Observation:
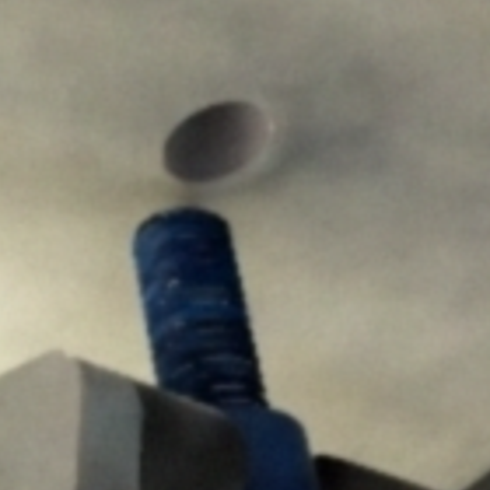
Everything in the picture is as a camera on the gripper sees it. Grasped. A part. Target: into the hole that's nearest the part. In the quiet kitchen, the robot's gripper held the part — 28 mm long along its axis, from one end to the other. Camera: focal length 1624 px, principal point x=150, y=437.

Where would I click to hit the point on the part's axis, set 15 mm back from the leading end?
x=211, y=391

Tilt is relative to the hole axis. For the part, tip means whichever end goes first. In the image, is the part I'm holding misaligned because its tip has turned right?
Yes

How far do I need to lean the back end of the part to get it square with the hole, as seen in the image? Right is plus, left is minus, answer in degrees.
8.5°

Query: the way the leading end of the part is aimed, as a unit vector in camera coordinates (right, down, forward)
[-0.15, -0.85, 0.50]

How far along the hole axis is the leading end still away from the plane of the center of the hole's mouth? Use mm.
5.2 mm

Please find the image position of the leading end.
x=180, y=234

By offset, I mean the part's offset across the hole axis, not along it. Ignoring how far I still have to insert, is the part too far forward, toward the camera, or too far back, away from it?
It's too far back.

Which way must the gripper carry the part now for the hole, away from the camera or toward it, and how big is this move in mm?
Toward the camera, 2.2 mm.

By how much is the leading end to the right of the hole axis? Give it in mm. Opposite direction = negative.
-5.6

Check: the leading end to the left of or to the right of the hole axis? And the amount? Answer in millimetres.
left, 5.6 mm

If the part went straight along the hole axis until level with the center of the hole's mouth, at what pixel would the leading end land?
x=160, y=186

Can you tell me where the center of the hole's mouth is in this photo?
x=217, y=143
